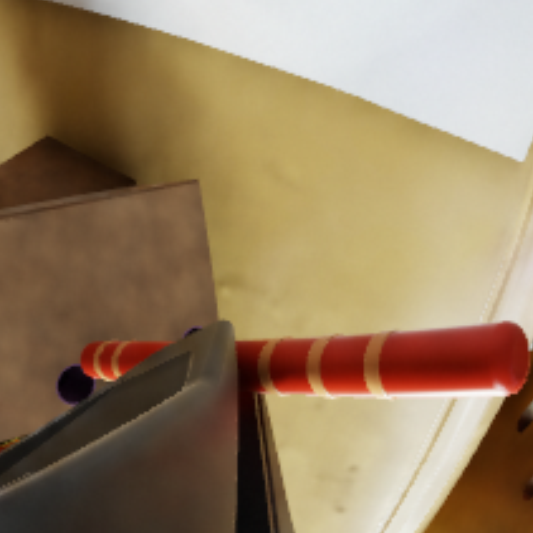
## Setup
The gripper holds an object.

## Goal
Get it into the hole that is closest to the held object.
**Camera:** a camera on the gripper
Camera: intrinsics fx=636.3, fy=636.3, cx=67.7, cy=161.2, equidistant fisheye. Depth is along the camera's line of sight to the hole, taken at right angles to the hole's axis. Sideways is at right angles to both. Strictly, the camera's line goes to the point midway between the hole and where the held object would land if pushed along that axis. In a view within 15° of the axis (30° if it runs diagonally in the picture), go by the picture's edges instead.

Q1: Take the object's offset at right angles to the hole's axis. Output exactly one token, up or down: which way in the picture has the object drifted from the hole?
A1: up
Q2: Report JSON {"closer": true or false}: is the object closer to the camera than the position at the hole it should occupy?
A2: {"closer": true}
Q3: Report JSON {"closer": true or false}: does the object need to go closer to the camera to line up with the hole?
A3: {"closer": false}
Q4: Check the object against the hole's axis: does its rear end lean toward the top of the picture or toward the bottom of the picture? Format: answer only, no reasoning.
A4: Up
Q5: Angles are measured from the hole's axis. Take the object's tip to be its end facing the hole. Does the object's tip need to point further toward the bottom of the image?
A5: No
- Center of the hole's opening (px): [76, 384]
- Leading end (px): [93, 359]
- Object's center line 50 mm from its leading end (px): [273, 365]
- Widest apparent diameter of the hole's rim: 40 px
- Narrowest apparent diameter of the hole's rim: 35 px
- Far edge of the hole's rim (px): [91, 391]
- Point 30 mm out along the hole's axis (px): [151, 422]
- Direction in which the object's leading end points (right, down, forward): [-0.43, 0.24, 0.87]
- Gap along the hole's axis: 10 mm
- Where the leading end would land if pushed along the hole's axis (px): [72, 350]
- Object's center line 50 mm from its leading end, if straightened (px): [268, 425]
